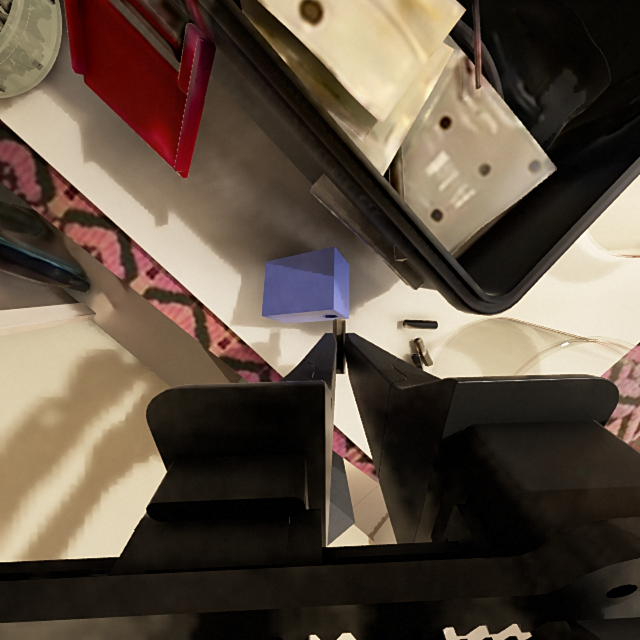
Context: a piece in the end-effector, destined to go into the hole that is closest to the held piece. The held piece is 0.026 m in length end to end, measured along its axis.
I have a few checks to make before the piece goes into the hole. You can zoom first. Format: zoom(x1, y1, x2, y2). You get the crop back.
zoom(290, 280, 390, 380)
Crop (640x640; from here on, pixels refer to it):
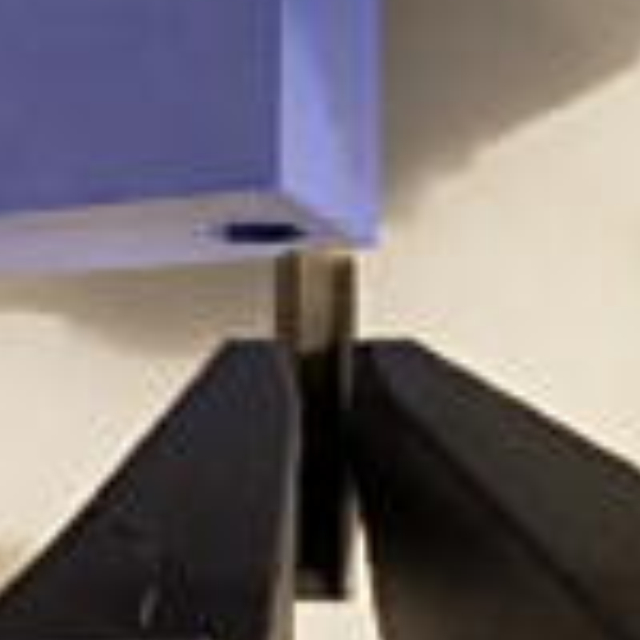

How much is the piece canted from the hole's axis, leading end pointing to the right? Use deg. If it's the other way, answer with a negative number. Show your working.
Leading end at (315, 254)
20 mm back along its center line: (315, 518)
If it were straight, that would be at (313, 518)
The difference has a component of 2.3 px to the right
At about 13.53 px/mm, that's 2.3 / 13.53 = 0.2 mm
Its back end leans asin(0.2 / 20) = 1° that way, so its leading end points to the left
So: -1

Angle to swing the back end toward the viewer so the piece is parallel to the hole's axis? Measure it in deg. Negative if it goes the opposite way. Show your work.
If it were straight, the piece would be seen about 78° from end-on
It's seen about 79° from end-on
Its back end leans 79 - 78 = 1° away from the viewer, so its leading end points toward the viewer
So: +1
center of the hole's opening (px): (256, 233)
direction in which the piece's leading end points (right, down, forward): [0.02, -0.98, 0.18]
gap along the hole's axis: 2.6 mm
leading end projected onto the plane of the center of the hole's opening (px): (315, 221)
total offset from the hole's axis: 6.4 mm
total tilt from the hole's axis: 2 degrees
